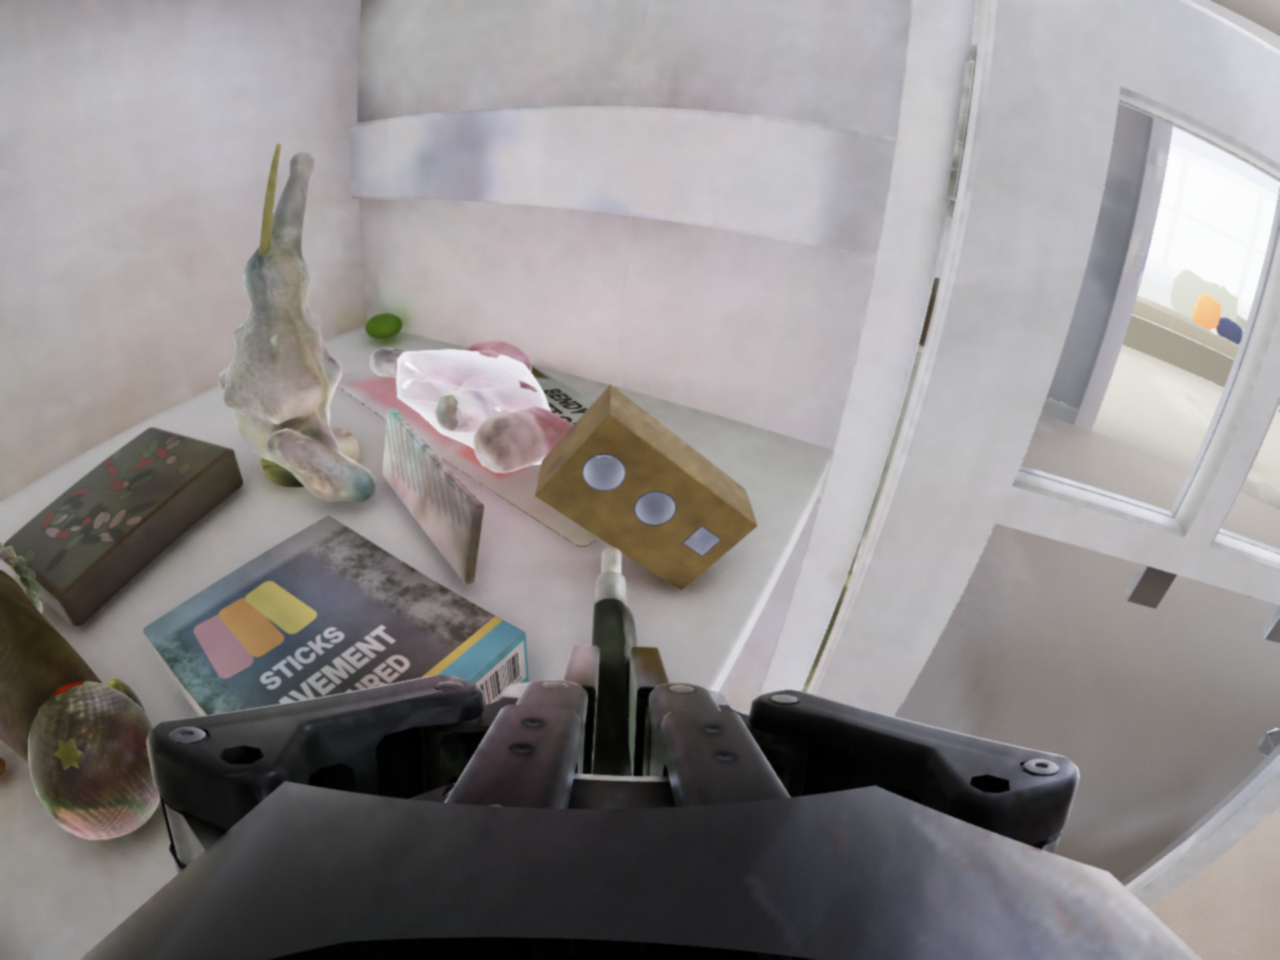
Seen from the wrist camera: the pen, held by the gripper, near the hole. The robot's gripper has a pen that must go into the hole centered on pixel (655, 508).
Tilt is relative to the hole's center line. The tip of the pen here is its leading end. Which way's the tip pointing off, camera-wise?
Toward the camera.
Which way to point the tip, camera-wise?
Away from the camera.
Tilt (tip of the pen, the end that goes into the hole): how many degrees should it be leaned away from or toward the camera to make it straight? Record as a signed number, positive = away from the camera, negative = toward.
7°
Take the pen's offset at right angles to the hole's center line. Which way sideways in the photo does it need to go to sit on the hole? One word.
right
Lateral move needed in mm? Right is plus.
15 mm
